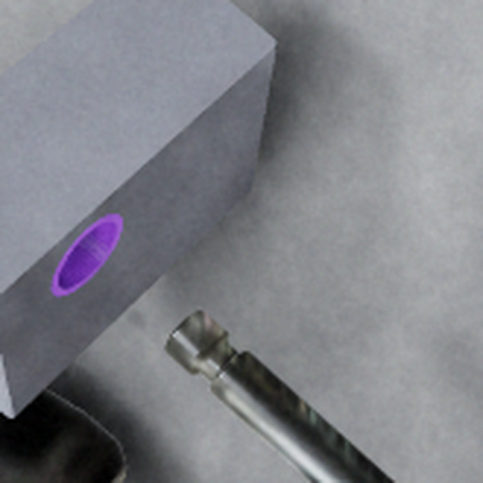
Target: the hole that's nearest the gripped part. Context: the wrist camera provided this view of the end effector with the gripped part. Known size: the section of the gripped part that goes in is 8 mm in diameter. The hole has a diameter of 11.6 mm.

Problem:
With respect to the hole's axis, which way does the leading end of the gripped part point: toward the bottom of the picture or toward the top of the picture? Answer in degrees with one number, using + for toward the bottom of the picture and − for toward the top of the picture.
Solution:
-3
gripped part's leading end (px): [183, 330]
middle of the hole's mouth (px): [87, 255]
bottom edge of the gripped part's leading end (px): [164, 351]
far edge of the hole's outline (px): [98, 264]
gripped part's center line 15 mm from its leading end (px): [265, 403]
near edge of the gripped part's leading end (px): [177, 325]
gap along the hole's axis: 16 mm
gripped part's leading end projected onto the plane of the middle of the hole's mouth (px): [88, 253]
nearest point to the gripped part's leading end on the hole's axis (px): [182, 332]
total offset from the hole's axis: 0 mm
